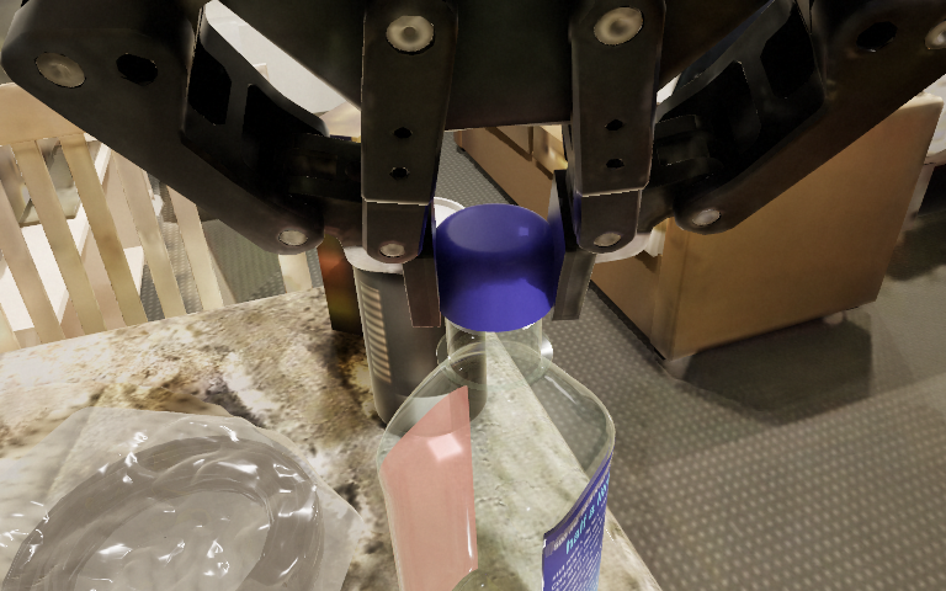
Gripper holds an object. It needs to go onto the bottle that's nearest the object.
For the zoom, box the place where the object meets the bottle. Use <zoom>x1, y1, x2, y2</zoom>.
<zoom>410, 180, 570, 340</zoom>
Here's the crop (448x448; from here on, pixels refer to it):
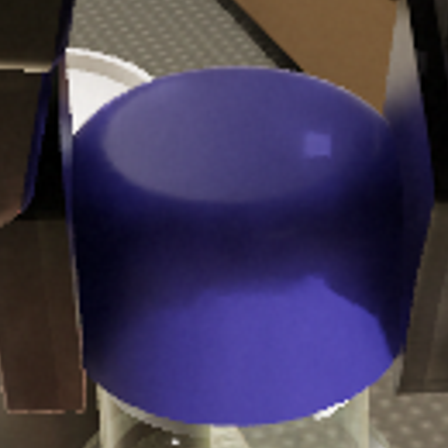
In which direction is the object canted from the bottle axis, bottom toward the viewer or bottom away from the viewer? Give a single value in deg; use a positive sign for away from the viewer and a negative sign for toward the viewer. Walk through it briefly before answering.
Bottom at (236, 320)
20 mm back along its center line: (232, 134)
If it were straight, that would be at (230, 127)
The difference has a component of 7.3 px toward the viewer
At about 5.33 px/mm, that's 7.3 / 5.33 = 1.4 mm
Its upper end leans asin(1.4 / 20) = 4° that way, so its bottom points away from the viewer
Answer: 4
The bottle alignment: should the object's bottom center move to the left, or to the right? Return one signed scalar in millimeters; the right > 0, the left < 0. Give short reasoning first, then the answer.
Bottom at (236, 320), bottle at (232, 357)
Gap along the axis ≈ 3.7 mm
Pushed straight on, it lands at (237, 354)
Its miss has a component of 5.0 px to the right
Scale that way ≈ 10.72 px/mm
Offset = 5.0 / 10.72 = 0.5 mm
Answer: -0.5
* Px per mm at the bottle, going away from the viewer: 6.0
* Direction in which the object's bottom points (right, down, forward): [0.04, 0.80, 0.60]
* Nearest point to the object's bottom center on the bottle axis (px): (231, 324)
